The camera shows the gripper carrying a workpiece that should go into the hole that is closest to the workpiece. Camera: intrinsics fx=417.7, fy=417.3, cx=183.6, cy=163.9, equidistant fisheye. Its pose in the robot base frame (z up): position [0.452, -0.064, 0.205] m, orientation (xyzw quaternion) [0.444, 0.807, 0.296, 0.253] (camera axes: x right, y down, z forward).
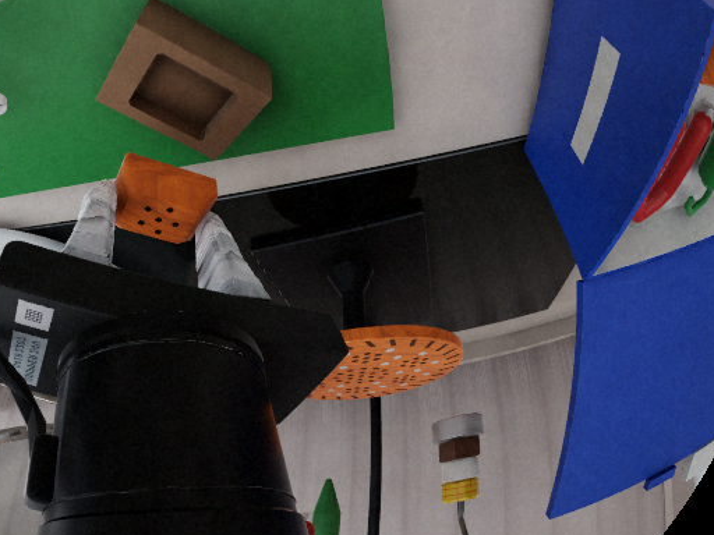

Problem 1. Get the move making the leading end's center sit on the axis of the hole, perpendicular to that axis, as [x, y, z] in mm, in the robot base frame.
[-25.1, -8.5, 0.0]
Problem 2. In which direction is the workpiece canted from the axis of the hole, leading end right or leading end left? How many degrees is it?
6.8° left
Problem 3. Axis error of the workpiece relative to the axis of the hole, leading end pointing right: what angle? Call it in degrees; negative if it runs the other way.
-6.8
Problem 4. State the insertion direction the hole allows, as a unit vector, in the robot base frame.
[0.00, 0.00, -1.00]
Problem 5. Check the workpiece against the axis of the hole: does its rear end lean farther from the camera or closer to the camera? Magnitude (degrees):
7.7° closer
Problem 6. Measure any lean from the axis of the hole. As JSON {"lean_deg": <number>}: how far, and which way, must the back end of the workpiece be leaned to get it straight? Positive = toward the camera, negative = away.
{"lean_deg": -7.7}
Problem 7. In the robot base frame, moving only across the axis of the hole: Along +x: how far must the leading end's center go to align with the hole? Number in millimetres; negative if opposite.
-25
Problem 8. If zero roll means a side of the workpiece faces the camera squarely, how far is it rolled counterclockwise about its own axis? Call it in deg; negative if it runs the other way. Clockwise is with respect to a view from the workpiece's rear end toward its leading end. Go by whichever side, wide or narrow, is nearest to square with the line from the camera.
-17.1
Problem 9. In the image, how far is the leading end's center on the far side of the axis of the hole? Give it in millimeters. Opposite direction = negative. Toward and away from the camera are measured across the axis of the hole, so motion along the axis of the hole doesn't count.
26
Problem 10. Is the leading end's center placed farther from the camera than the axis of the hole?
yes
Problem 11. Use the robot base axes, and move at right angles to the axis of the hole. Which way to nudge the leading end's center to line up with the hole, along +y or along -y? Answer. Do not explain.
-y
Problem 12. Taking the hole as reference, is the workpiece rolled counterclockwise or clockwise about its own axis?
counterclockwise
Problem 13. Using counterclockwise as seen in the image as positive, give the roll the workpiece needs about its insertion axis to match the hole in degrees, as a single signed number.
-7.3
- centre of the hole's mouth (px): [181, 100]
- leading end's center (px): [160, 190]
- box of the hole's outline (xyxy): [126, 51, 240, 142]
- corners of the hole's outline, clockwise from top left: [158, 51], [240, 96], [201, 142], [126, 103]
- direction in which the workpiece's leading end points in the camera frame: [0.00, -0.63, 0.78]
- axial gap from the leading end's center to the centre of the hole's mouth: 37 mm
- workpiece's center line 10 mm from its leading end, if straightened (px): [156, 206]
